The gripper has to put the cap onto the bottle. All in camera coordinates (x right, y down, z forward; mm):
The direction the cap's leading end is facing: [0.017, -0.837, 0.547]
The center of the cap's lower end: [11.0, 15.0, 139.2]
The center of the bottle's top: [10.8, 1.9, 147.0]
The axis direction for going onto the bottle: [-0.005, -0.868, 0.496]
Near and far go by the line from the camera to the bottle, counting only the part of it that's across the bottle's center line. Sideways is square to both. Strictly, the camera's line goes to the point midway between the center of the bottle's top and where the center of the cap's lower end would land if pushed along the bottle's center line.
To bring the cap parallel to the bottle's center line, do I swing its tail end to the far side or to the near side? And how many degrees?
Far side, 4 degrees
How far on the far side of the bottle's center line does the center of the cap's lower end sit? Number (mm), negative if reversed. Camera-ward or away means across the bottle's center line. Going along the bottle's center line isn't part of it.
-0.2
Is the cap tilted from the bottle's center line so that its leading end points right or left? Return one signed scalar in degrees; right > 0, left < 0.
1
